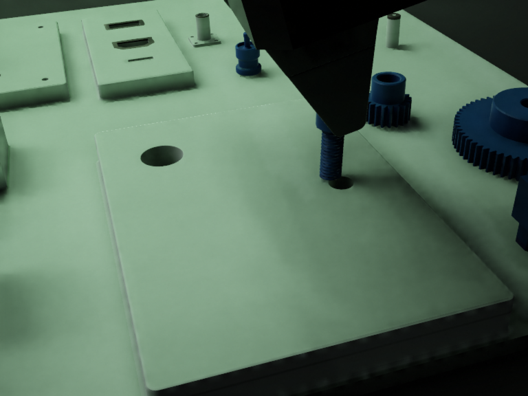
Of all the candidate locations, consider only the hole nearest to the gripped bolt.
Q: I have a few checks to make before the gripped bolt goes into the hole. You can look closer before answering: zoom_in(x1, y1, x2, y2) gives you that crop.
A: zoom_in(300, 110, 400, 210)
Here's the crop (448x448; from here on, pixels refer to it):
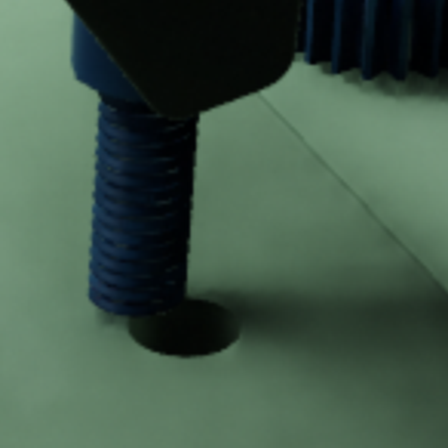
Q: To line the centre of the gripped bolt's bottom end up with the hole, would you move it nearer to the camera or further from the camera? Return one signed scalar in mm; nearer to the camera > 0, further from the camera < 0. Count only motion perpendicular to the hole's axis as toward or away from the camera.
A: +3
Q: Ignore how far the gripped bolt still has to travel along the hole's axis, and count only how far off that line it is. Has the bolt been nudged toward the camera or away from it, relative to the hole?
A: Away from it
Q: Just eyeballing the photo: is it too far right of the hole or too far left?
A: It's too far left.
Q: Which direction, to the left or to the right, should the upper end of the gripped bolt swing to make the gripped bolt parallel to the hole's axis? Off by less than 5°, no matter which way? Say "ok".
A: ok
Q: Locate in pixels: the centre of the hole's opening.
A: (184, 326)
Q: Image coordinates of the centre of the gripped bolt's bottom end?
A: (136, 292)
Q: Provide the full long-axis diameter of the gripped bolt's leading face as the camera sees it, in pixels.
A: 98
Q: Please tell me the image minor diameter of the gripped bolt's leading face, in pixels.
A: 50
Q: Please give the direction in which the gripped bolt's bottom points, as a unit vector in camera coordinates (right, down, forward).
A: [0.00, 0.84, 0.54]
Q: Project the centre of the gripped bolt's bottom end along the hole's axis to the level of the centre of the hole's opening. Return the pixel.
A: (136, 304)
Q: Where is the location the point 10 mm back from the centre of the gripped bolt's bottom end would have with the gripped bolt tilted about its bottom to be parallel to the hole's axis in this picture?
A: (138, 186)
